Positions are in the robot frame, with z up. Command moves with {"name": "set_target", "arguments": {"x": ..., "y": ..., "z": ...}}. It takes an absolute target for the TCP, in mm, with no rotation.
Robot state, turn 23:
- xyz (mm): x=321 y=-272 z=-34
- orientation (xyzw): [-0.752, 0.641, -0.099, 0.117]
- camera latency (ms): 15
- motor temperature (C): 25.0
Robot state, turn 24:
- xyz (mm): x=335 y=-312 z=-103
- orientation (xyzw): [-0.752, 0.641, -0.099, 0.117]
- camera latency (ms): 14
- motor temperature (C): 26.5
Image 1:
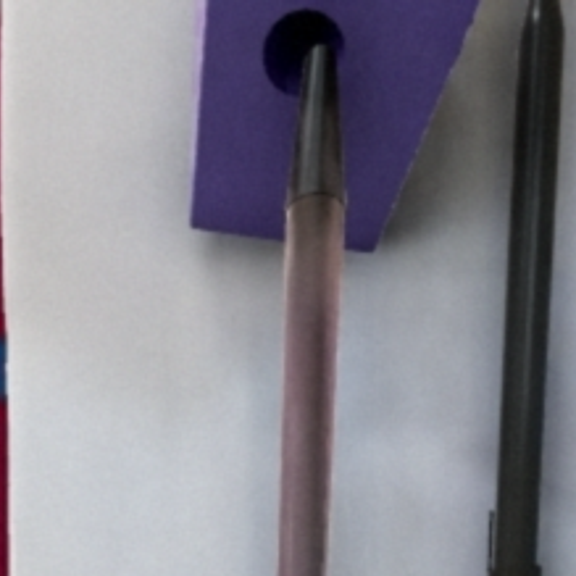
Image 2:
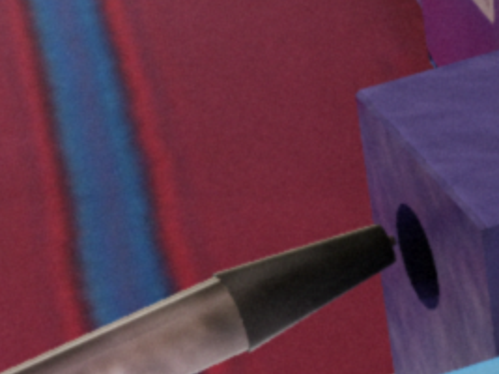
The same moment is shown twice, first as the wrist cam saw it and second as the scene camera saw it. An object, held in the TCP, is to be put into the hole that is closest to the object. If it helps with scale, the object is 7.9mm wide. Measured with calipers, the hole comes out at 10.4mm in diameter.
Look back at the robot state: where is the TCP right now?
x=335 y=-312 z=-103

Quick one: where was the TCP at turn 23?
x=321 y=-272 z=-34
